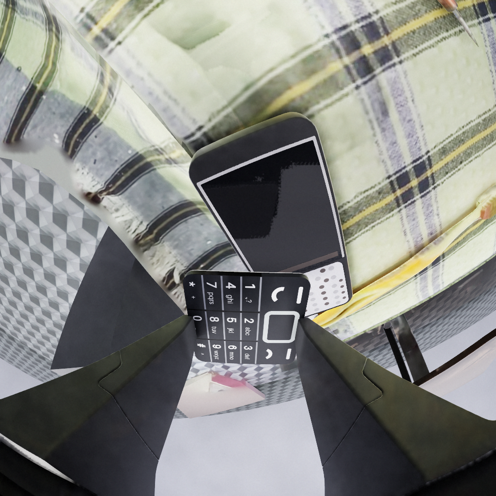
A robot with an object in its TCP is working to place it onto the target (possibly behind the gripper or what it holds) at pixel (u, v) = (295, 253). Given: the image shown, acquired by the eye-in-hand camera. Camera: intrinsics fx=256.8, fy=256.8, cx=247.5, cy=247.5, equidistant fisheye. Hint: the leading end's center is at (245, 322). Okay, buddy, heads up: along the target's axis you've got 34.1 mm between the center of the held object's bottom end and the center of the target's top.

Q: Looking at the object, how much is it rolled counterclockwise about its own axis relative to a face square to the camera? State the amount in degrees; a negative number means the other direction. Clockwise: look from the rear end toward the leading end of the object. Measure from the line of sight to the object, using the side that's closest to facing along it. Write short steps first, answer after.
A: Across its leading end, its midline runs from (190, 319) to (301, 322)
Square to the camera, that would run from (190, 319) to (301, 323)
So it's rolled about 1° counterclockwise
Final answer: +1
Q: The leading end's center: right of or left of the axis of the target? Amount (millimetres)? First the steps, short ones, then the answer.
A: Leading end at (245, 322), target at (295, 253)
Gap along the axis ≈ 34.1 mm
Pushed straight on, it lands at (240, 258)
Its miss has a component of 54.9 px left
Scale that way ≈ 2.15 px/mm
Offset = 54.9 / 2.15 = 25.5 mm
Final answer: Left, 25.5 mm
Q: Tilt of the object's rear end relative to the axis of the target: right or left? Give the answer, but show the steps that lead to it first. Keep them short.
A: Leading end at (245, 322)
10 mm back along its center line: (245, 342)
If it were straight, that would be at (247, 345)
The difference has a component of 1.3 px left
At about 2.84 px/mm, that's 1.3 / 2.84 = 0.5 mm
Its rear end leans asin(0.5 / 10) = 3° that way, so its leading end points right
Final answer: Left
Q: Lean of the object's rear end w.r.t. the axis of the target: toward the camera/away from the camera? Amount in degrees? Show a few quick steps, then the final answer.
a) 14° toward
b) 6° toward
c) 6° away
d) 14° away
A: If it were straight, the object would be seen about 59° from end-on
It's seen about 45° from end-on
Its rear end leans 59 - 45 = 14° toward the camera, so its leading end points away from the camera
Final answer: a
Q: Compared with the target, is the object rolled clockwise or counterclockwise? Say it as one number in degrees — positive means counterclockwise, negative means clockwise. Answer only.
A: -25
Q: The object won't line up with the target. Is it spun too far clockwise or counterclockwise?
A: It's spun 25° too far clockwise.
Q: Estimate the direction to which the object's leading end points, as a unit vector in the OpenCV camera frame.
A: [0.02, -0.47, 0.88]
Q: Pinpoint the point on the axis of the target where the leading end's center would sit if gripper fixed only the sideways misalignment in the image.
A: (312, 314)
